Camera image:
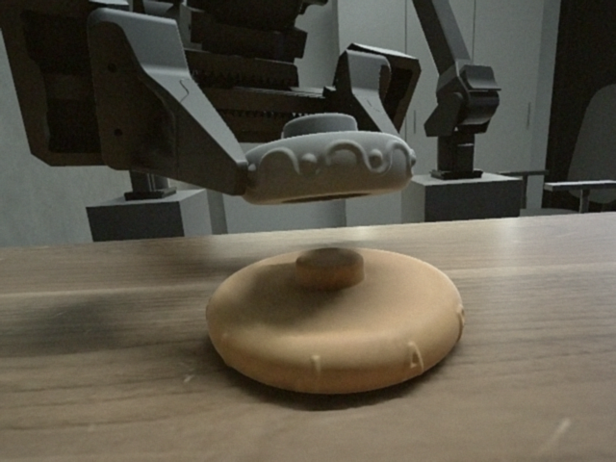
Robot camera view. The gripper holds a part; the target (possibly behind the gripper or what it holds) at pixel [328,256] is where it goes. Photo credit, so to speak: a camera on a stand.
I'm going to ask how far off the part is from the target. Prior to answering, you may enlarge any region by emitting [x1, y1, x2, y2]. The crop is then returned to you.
[200, 40, 460, 300]
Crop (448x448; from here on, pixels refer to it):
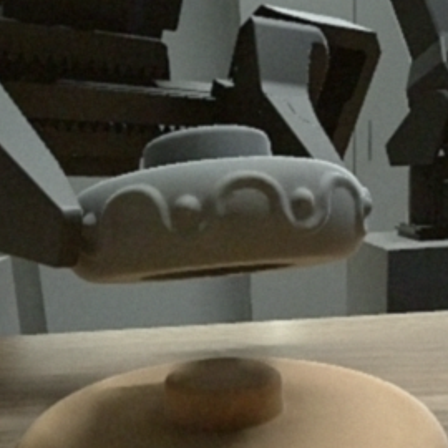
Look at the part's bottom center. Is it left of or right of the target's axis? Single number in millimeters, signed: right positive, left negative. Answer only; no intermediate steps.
0.0
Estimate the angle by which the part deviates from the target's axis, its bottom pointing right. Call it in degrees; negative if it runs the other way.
+2
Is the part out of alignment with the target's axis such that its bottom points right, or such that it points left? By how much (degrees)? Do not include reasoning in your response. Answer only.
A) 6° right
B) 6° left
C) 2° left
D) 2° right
D
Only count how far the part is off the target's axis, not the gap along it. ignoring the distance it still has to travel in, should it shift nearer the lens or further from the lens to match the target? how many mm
further from the lens, 4.1 mm
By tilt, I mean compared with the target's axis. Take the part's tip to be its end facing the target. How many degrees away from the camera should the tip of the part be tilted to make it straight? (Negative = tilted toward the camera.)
12°
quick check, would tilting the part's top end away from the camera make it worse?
yes
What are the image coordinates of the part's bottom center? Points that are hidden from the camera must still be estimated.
x=216, y=272
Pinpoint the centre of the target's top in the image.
x=222, y=372
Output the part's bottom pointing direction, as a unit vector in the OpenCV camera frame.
[0.09, 1.00, 0.04]
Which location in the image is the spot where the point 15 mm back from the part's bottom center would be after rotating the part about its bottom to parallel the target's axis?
x=212, y=197
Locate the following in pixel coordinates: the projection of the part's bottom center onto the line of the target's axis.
x=216, y=269
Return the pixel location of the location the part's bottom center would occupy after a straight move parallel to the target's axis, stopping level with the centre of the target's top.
x=222, y=378
